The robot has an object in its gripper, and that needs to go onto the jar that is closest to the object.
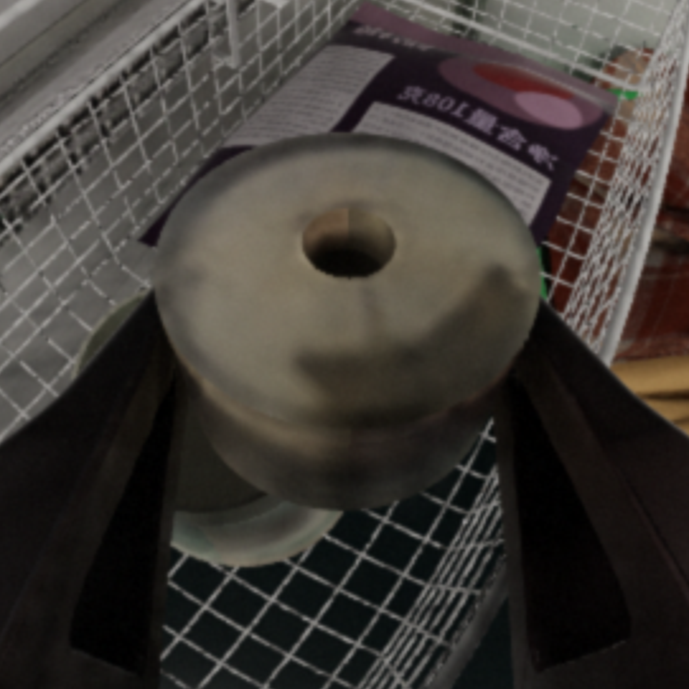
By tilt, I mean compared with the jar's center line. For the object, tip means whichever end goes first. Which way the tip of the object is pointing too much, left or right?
It points too much to the left.
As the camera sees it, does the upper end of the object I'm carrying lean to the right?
Yes
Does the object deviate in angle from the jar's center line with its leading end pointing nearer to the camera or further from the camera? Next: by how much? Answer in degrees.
11° nearer
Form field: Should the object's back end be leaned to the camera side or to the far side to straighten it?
The back end should be leaned 11° to the camera side.
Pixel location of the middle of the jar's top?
(193, 389)
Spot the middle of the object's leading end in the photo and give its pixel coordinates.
(342, 375)
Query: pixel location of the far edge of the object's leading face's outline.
(302, 268)
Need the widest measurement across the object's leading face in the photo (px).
298
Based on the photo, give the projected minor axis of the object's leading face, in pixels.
245
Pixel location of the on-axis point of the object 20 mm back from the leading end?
(345, 311)
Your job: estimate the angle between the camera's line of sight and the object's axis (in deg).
29
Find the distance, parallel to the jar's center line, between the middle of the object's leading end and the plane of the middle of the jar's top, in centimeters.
0.6 cm
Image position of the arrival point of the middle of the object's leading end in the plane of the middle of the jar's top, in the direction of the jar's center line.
(341, 384)
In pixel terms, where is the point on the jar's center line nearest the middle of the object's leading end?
(187, 380)
